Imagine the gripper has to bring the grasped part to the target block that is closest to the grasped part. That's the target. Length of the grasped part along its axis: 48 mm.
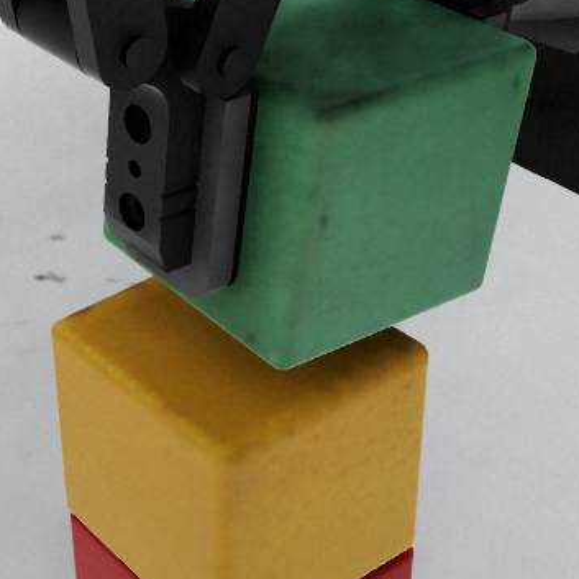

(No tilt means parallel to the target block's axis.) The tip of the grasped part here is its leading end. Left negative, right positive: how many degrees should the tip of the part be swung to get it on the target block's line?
6°
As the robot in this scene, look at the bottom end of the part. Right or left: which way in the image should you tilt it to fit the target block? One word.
right
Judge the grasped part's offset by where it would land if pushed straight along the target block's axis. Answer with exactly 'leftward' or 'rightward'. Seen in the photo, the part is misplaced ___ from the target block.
rightward
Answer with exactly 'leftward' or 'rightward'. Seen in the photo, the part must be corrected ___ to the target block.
leftward
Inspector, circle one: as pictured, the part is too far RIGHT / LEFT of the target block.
Right
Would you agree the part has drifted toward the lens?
No
